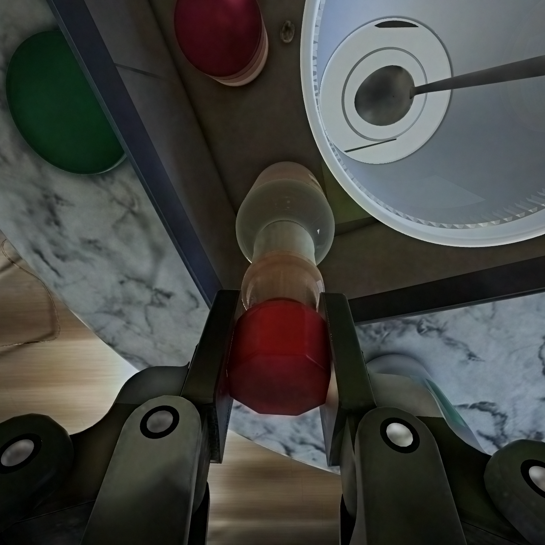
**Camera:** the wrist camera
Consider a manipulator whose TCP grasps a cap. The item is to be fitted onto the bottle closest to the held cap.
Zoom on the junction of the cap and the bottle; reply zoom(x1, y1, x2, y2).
zoom(190, 270, 340, 420)
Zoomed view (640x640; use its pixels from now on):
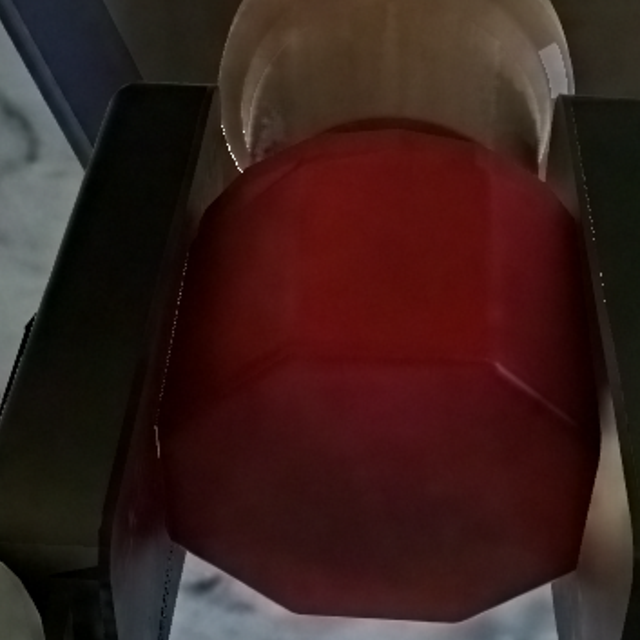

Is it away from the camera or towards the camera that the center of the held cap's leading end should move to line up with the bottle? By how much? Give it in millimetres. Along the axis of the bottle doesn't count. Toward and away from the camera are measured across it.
0.0 mm

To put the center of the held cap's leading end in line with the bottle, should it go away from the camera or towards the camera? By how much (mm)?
0.0 mm

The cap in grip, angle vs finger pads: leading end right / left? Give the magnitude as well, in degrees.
0°

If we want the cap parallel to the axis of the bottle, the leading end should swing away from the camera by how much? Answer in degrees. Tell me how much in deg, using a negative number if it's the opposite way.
13

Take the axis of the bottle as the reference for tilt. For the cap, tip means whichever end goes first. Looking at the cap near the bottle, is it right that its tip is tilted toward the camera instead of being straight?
Yes
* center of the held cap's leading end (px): (390, 278)
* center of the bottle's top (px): (390, 243)
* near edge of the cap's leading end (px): (396, 127)
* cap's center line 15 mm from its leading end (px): (383, 502)
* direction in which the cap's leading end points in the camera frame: [0.05, -0.61, 0.79]
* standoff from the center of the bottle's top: 3.7 mm
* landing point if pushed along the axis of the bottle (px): (391, 244)
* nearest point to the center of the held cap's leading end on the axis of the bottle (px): (388, 278)
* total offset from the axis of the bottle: 0.1 mm
